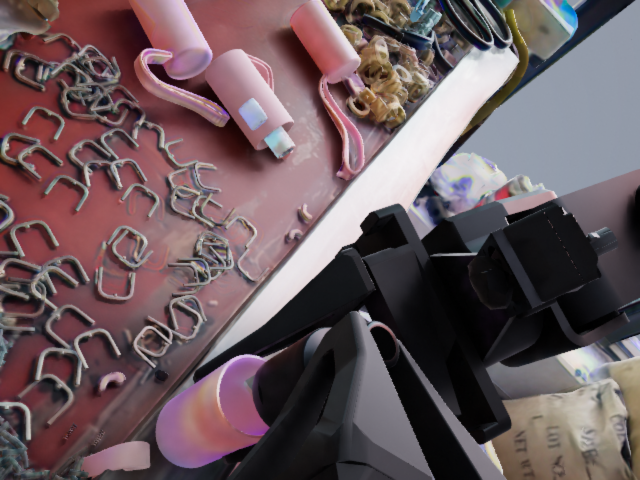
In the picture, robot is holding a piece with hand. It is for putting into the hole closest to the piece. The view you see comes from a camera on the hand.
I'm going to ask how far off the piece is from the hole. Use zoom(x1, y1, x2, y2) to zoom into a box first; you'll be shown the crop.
zoom(160, 220, 420, 480)
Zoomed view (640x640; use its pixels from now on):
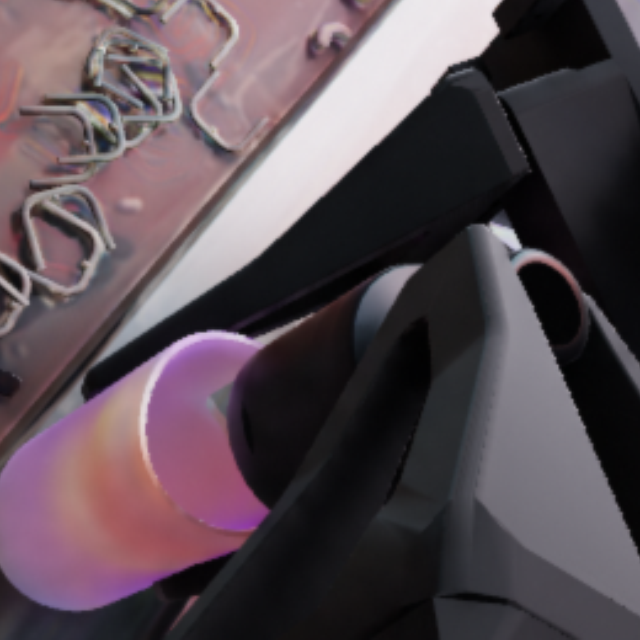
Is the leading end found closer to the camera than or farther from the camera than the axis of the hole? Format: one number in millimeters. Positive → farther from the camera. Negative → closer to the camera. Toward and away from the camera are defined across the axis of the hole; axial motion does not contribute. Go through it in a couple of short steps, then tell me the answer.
Leading end at (307, 433), hole at (232, 431)
Gap along the axis ≈ 12.3 mm
Pushed straight in, it lands at (264, 454)
Its miss has a component of 19.7 px farther from the camera
Scale that way ≈ 5.81 px/mm
Offset = 19.7 / 5.81 = 3.4 mm
Answer: 3.4
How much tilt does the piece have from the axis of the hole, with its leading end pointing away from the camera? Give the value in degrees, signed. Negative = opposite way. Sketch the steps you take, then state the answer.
Leading end at (307, 433)
50 mm back along its center line: (532, 311)
If it were straight, that would be at (527, 323)
The difference has a component of 9.7 px farther from the camera
At about 6.0 px/mm, that's 9.7 / 6.0 = 1.6 mm
Its tail end leans asin(1.6 / 50) = 2° that way, so its leading end points closer to the camera
Answer: -2
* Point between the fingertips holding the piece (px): (500, 287)
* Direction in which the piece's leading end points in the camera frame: [-0.58, 0.47, 0.67]
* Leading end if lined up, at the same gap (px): (274, 409)
